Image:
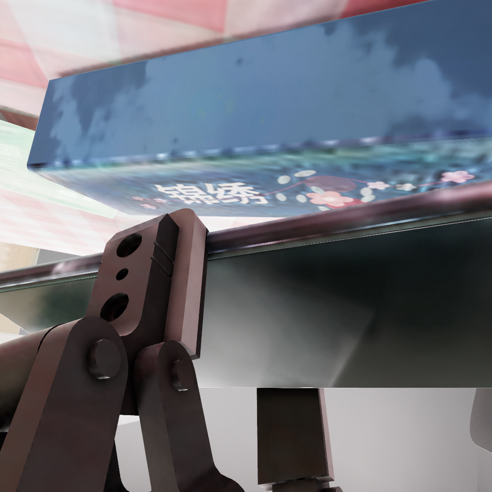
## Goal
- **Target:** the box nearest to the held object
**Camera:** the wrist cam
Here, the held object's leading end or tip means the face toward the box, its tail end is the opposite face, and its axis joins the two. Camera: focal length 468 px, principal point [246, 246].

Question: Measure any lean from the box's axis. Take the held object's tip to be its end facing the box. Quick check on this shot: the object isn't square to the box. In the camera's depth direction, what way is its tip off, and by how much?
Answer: Away from the camera, 26°

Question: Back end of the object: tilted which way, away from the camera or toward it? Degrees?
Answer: Toward the camera, 26°

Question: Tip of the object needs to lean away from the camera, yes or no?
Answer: No

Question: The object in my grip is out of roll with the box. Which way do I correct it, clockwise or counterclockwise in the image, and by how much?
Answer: Clockwise, by 3°.

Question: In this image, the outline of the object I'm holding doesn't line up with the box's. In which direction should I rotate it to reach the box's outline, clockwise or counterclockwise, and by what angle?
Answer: Clockwise, 3°.

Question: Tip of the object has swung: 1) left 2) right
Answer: 2
